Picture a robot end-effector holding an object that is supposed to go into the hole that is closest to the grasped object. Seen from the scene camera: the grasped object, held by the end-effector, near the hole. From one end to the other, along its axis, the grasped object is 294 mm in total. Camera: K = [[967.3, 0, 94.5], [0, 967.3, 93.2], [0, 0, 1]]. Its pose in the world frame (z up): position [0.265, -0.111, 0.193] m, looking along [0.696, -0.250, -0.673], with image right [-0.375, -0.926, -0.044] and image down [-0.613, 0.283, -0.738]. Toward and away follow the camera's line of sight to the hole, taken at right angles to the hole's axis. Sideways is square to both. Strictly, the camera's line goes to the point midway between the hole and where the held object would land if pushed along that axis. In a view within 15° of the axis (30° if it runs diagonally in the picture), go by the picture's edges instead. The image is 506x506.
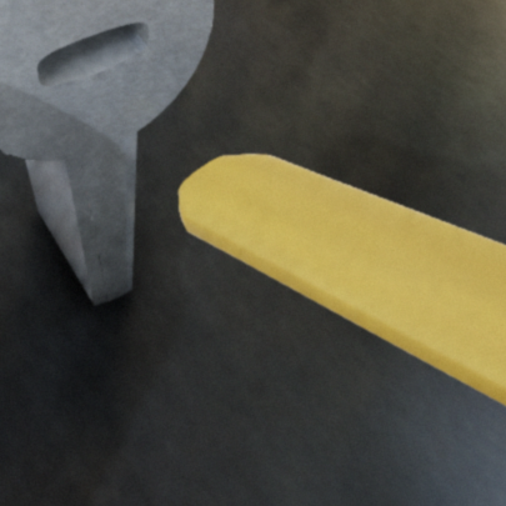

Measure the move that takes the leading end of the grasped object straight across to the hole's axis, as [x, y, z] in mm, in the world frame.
[-0.2, 3.3, 3.4]
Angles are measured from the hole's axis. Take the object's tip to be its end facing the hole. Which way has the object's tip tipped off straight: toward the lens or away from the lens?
Away from the lens, by 9°.
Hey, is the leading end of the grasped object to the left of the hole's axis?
No
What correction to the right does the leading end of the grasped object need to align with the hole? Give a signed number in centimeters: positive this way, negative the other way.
-0.15
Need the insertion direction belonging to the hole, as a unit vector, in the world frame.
[1.00, 0.07, 0.00]
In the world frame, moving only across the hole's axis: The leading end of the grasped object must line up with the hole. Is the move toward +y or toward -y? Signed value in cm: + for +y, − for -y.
+0.33
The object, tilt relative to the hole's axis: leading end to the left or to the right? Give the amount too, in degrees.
Left, 19 deg
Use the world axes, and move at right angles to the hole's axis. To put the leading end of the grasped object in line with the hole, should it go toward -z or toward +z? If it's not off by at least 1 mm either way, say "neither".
+z
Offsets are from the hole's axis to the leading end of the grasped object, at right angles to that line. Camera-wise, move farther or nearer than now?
Nearer
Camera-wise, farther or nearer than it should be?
Farther
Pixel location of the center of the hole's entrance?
[94, 54]
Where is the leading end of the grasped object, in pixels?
[204, 181]
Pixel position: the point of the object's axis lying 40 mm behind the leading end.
[409, 283]
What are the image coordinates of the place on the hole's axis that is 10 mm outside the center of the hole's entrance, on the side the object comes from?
[119, 86]
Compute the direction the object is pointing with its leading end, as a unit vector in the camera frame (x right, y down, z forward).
[-0.60, -0.27, 0.75]
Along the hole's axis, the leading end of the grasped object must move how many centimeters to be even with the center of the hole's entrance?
3.42 cm
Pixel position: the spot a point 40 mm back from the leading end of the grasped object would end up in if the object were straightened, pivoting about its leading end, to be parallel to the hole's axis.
[355, 372]
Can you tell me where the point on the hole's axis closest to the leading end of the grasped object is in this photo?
[187, 174]
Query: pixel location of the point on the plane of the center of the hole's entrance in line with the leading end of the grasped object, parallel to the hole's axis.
[111, 63]
